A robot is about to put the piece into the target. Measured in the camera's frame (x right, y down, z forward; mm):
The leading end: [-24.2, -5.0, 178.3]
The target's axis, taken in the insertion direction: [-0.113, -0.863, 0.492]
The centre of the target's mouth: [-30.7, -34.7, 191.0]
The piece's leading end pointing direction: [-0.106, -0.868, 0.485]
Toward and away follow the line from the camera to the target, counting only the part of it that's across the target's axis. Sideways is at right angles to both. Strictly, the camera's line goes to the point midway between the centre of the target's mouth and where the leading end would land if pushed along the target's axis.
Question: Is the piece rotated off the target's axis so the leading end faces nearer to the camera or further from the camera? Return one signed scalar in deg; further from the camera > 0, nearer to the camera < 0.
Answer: -0.5

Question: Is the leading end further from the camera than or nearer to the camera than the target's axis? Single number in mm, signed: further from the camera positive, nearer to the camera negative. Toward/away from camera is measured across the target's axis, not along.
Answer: 3

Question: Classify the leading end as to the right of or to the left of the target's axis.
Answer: right
